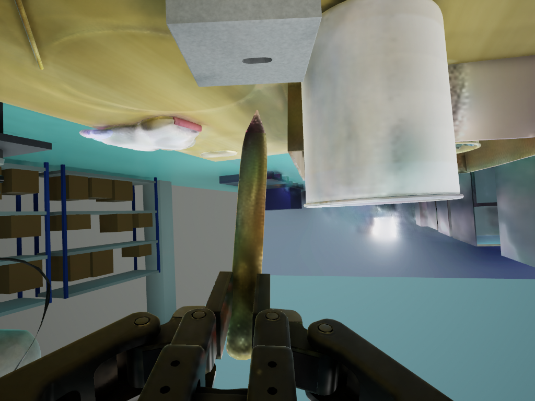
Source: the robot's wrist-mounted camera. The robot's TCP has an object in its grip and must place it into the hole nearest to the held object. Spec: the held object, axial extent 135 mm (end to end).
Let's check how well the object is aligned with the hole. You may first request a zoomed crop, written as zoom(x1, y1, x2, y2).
zoom(160, 0, 370, 210)
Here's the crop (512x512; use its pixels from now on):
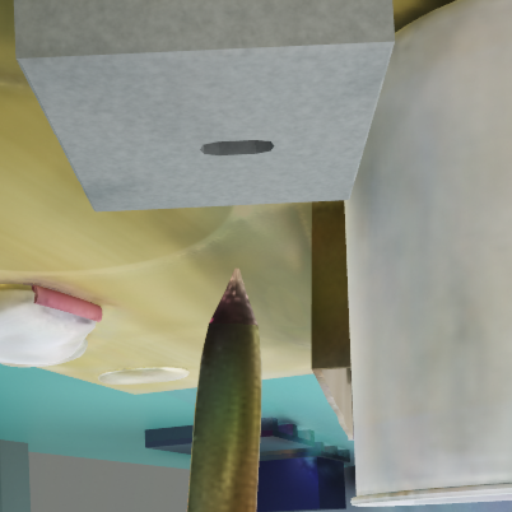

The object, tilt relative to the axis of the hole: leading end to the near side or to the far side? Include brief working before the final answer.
If it were straight, the object would be seen about 72° from end-on
It's seen about 60° from end-on
Its rear end leans 72 - 60 = 12° to the near side, so its leading end points to the far side
Answer: Far side

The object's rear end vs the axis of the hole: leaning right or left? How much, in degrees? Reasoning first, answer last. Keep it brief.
Leading end at [237, 268]
50 mm back along its center line: [223, 466]
If it were straight, that would be at [247, 474]
The difference has a component of 22.8 px left
At about 4.32 px/mm, that's 22.8 / 4.32 = 5.3 mm
Its rear end leans asin(5.3 / 50) = 6° that way, so its leading end points right
Answer: 6° left

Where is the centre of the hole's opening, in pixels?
[237, 147]

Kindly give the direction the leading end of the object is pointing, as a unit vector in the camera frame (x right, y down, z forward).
[0.05, -0.96, 0.26]

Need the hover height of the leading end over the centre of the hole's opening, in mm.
29.7

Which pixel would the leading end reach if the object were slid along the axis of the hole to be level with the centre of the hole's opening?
[231, 148]

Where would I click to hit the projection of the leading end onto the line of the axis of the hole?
[243, 268]
